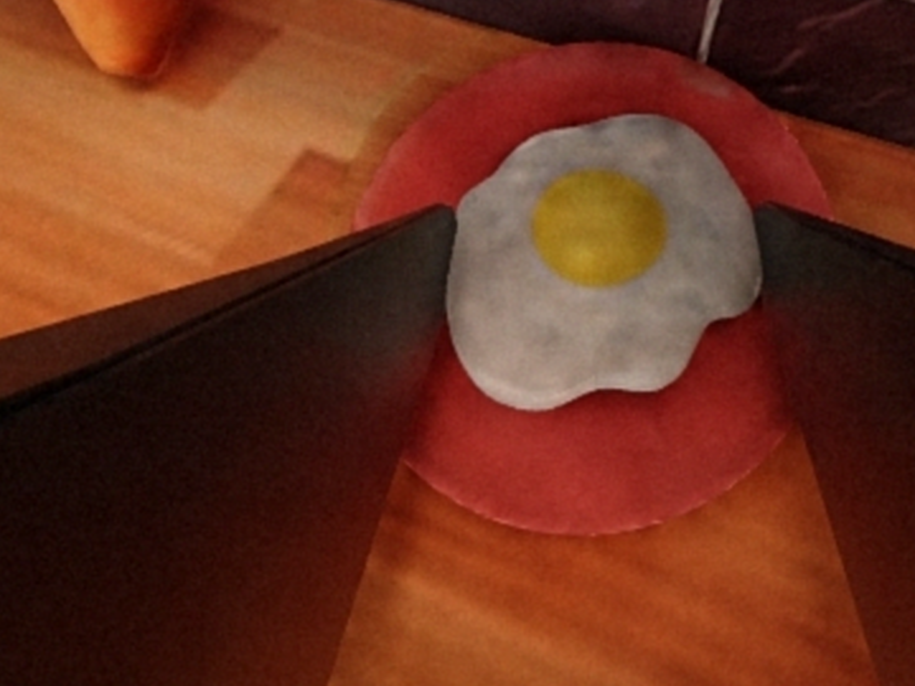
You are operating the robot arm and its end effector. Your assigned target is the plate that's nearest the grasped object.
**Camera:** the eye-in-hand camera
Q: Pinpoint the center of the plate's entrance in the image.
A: (603, 228)
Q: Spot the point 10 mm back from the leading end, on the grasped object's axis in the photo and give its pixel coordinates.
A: (601, 214)
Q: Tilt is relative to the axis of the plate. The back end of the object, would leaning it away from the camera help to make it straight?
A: No
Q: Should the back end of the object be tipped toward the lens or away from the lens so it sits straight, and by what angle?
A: Toward the lens, 8°
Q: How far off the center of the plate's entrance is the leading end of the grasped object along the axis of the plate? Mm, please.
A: 5 mm
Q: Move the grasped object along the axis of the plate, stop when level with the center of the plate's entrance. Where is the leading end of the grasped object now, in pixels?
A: (602, 248)
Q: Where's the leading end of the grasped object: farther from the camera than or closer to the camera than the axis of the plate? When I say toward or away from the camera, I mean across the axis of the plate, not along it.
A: Closer
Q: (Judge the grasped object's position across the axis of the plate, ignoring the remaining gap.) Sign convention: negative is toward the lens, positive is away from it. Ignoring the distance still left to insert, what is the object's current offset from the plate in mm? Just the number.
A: -4
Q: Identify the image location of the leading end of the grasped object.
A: (602, 240)
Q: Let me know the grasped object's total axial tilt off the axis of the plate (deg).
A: 8
